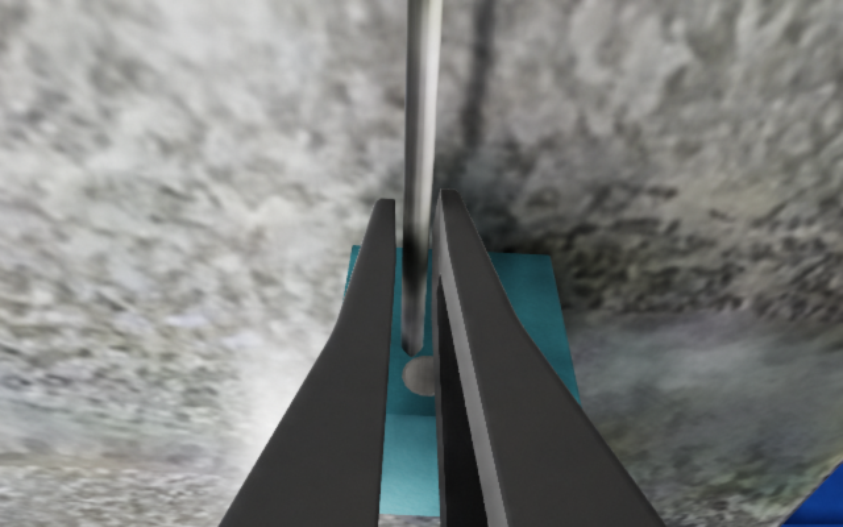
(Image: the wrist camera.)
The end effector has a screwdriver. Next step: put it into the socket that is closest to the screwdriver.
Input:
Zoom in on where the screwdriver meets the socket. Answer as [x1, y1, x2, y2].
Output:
[310, 260, 470, 420]
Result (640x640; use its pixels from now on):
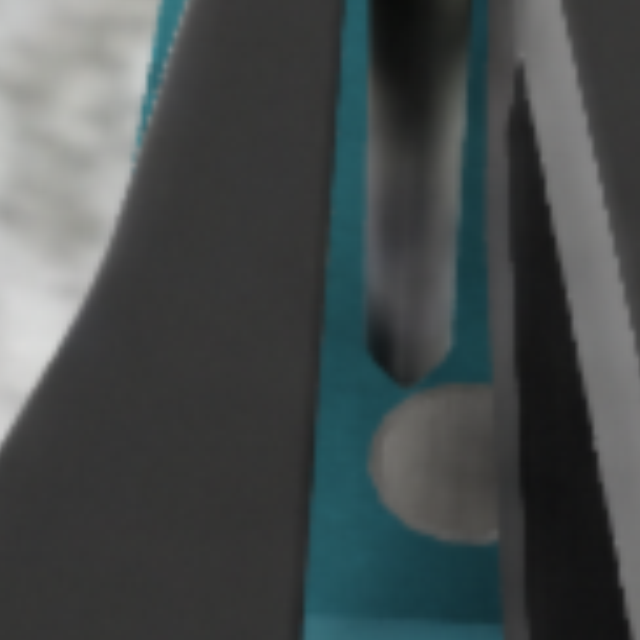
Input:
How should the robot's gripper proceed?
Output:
Tilt the screwdriver's tail end 7° farther from the camera, pivoting on its leading end. Move the screwdriver 4.1 mm right. Then push it straight in.
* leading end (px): (406, 383)
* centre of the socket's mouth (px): (468, 461)
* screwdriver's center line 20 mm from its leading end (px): (413, 178)
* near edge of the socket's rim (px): (464, 534)
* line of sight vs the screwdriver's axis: 32°
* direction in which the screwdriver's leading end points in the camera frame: [-0.03, 0.66, 0.75]
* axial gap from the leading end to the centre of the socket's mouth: 5.2 mm
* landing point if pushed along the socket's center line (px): (403, 438)
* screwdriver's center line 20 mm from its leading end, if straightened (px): (419, 142)
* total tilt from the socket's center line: 7°
